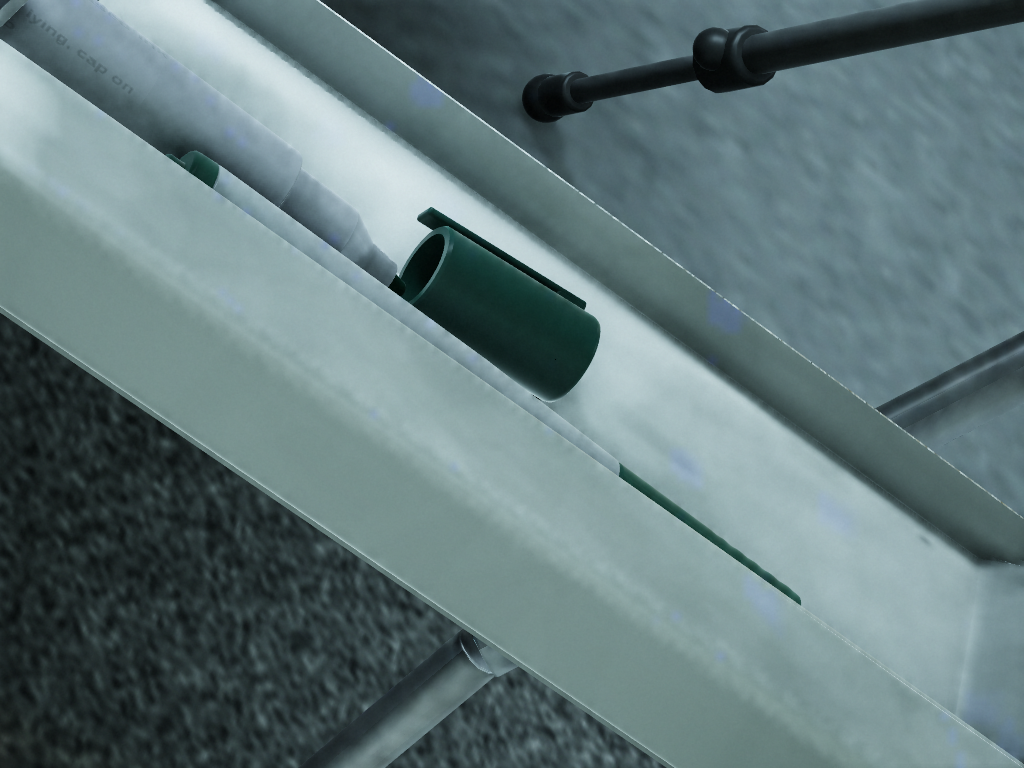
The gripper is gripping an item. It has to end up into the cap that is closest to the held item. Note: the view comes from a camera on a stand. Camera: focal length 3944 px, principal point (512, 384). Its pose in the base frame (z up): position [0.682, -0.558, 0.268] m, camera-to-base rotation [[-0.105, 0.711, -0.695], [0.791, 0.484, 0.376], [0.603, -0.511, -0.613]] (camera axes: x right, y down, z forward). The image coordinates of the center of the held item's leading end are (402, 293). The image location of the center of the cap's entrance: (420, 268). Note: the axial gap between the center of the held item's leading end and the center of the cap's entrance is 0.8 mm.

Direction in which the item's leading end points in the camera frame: [0.74, 0.55, 0.38]
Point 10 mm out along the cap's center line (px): (374, 240)
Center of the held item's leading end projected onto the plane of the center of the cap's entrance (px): (406, 295)
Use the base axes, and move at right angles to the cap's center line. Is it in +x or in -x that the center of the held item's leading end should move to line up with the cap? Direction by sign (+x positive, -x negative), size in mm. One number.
-4.0
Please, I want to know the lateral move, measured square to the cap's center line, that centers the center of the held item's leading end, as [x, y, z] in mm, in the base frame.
[-4.0, 0.0, 3.5]
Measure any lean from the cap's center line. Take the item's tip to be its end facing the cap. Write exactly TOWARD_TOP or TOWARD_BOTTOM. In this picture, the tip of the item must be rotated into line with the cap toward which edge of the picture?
TOWARD_TOP
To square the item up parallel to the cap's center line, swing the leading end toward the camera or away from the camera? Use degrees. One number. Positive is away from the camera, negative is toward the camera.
0
